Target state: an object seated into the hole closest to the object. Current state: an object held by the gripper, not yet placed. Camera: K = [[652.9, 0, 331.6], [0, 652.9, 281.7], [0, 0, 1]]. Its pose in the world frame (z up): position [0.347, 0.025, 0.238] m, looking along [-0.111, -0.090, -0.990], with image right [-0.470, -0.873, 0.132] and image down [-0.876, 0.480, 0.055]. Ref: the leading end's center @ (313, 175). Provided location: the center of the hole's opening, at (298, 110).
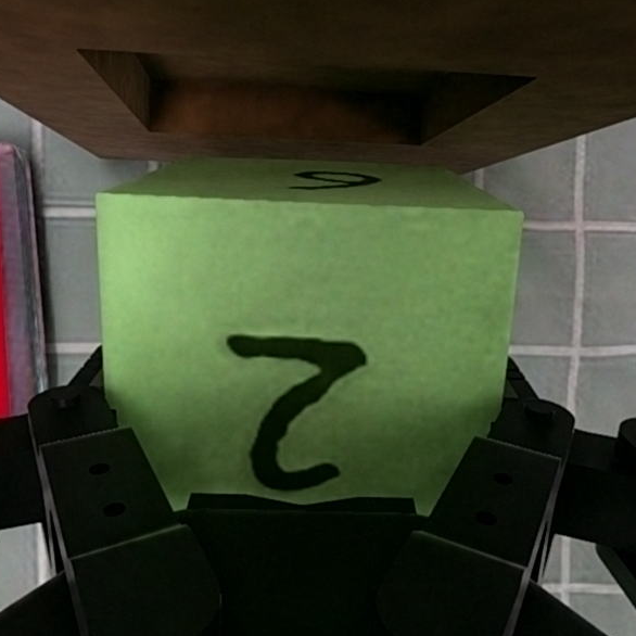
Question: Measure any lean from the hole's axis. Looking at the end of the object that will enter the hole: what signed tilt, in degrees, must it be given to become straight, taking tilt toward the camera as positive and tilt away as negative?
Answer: -12.9°

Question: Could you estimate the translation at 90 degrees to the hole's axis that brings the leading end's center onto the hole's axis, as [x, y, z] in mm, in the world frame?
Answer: [1.8, 3.2, 2.6]

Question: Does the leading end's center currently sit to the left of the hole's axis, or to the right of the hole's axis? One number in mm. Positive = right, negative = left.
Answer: 3.5

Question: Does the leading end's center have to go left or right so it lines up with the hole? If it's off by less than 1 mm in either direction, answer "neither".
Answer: left

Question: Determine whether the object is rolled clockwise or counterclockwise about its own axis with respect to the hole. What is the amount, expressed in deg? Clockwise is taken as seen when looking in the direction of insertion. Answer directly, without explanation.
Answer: 5.9° counterclockwise

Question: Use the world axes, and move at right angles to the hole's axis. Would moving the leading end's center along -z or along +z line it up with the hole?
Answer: +z

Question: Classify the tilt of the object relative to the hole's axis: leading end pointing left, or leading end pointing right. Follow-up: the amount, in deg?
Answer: 0.4° right

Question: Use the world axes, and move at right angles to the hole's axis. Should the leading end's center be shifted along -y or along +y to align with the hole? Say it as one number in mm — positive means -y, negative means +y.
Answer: -3.2

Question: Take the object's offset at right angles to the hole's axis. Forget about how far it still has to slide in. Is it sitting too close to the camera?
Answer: No

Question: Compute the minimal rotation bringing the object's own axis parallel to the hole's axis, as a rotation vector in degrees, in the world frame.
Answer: [6, 11, -1]

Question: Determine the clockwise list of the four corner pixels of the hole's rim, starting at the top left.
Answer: (74, 46), (538, 77), (420, 145), (147, 131)

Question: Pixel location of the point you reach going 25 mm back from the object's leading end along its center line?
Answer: (309, 286)

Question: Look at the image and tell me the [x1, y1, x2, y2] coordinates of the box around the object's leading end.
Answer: [92, 154, 526, 210]

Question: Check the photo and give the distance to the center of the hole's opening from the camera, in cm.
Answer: 14.3 cm

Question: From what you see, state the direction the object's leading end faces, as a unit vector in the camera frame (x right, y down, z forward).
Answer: [0.04, -0.96, -0.27]

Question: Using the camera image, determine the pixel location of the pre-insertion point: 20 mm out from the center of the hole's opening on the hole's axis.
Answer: (296, 205)

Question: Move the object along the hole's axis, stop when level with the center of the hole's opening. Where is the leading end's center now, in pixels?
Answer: (314, 114)

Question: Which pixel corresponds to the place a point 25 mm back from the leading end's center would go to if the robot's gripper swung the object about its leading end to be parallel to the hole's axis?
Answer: (310, 290)

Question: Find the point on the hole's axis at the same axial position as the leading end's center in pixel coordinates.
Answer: (296, 173)
